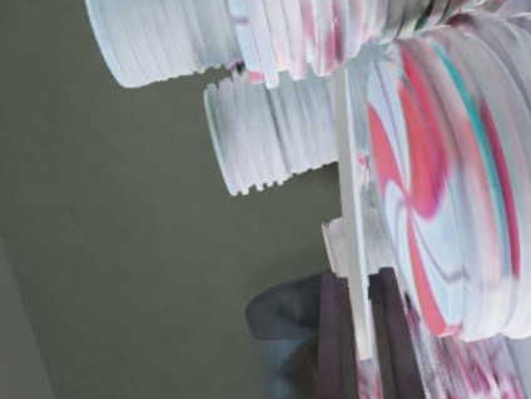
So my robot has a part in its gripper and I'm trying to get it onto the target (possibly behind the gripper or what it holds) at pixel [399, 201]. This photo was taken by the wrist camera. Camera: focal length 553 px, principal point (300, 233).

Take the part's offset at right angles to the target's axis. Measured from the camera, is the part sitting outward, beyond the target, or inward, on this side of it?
Inward
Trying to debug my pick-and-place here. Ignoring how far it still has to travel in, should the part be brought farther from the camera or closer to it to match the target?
Farther
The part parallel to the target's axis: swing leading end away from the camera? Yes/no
yes
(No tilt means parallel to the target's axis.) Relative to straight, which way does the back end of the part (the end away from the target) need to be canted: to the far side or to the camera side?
Camera side
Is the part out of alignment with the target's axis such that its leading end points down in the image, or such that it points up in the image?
down
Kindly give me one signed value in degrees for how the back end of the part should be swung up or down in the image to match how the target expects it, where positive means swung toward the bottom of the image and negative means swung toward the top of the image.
+8.6°
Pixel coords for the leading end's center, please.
(359, 213)
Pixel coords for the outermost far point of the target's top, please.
(378, 206)
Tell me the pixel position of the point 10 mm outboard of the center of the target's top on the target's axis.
(372, 207)
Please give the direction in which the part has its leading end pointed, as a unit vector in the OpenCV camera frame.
[0.99, -0.09, -0.13]
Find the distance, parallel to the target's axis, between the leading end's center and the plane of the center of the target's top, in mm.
15.9 mm
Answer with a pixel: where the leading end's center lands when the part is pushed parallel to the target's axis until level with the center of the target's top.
(403, 202)
